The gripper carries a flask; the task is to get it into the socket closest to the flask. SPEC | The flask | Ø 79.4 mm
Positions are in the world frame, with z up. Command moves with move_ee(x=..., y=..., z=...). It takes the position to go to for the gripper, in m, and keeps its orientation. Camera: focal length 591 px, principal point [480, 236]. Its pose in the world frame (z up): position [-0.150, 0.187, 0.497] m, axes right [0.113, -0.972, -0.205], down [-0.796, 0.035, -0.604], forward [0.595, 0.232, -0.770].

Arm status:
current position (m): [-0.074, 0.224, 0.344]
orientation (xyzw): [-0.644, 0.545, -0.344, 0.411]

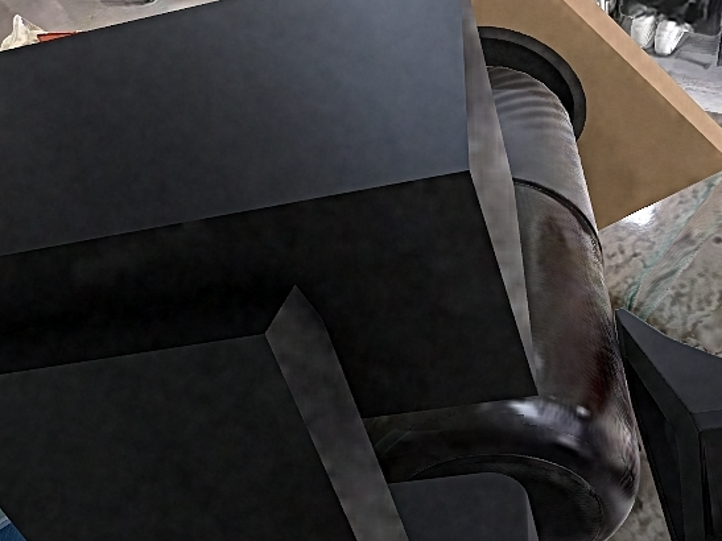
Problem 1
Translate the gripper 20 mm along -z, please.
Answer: move_ee(x=-0.074, y=0.224, z=0.324)
